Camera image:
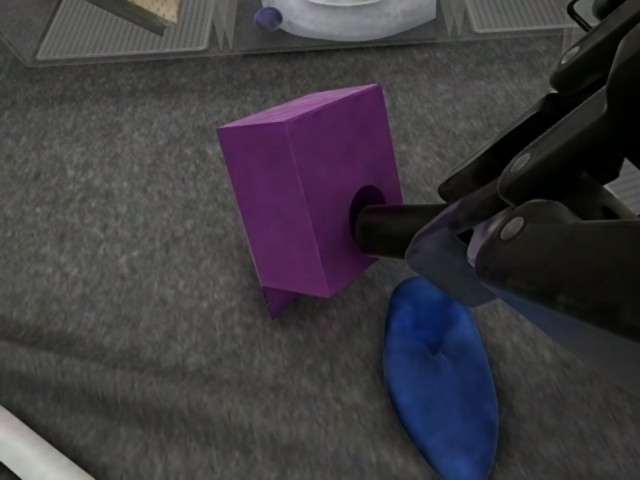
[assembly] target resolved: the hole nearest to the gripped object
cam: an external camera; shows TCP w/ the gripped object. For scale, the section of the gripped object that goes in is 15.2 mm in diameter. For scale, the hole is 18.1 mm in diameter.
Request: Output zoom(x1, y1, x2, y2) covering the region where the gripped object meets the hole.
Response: zoom(290, 130, 470, 310)
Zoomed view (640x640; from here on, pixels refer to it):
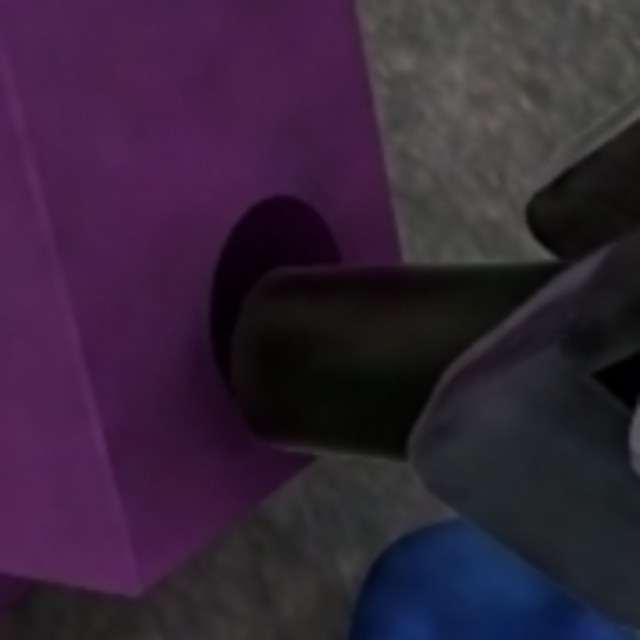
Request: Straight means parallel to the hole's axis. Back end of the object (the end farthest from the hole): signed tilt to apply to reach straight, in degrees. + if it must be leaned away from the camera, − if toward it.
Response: -4°
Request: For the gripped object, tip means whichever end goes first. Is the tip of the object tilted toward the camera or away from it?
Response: toward
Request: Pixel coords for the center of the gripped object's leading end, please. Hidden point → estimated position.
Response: (280, 357)
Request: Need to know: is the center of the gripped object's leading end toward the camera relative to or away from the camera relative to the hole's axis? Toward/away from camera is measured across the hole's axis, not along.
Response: Toward
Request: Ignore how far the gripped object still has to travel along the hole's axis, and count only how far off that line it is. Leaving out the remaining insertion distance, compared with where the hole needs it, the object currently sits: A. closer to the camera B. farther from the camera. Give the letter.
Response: A
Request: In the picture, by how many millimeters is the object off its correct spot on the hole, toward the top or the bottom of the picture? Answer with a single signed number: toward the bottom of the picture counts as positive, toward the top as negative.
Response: +3.9 mm
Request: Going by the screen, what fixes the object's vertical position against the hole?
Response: Bring it higher
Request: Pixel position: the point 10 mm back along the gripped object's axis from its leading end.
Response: (391, 363)
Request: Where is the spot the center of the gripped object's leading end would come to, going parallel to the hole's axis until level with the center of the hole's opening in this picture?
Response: (257, 356)
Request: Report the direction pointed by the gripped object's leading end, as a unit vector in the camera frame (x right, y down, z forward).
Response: [-0.78, -0.05, 0.62]
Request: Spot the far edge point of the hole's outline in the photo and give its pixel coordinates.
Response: (346, 313)
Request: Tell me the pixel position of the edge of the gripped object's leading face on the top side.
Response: (284, 266)
